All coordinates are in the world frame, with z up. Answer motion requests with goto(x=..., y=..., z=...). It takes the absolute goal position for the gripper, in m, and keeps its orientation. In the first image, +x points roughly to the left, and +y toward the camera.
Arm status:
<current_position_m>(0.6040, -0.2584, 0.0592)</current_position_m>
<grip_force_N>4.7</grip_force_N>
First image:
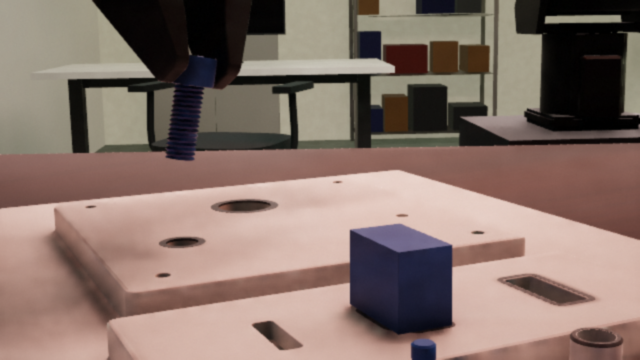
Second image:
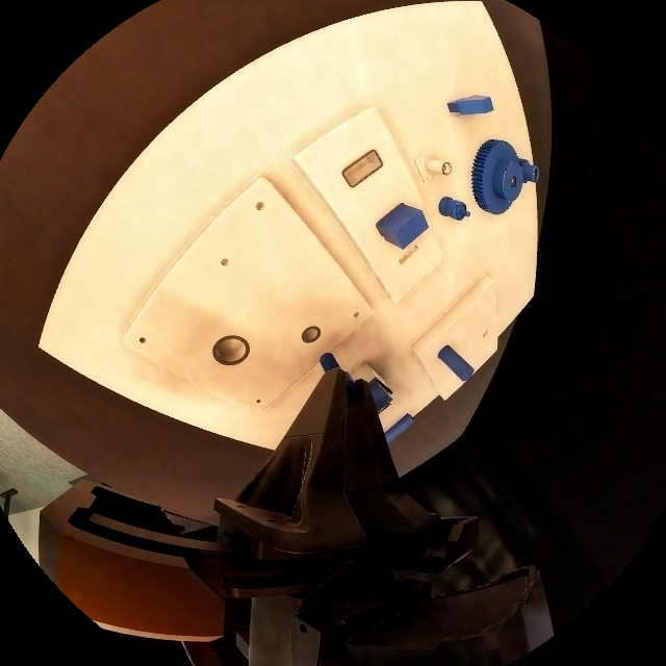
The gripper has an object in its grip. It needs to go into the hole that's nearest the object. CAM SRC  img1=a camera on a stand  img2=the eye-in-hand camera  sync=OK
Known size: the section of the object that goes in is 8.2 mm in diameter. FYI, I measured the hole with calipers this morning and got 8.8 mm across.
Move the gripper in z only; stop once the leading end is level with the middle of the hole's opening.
goto(x=0.6040, y=-0.2584, z=0.0360)

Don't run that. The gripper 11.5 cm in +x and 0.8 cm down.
goto(x=0.7190, y=-0.2584, z=0.0512)
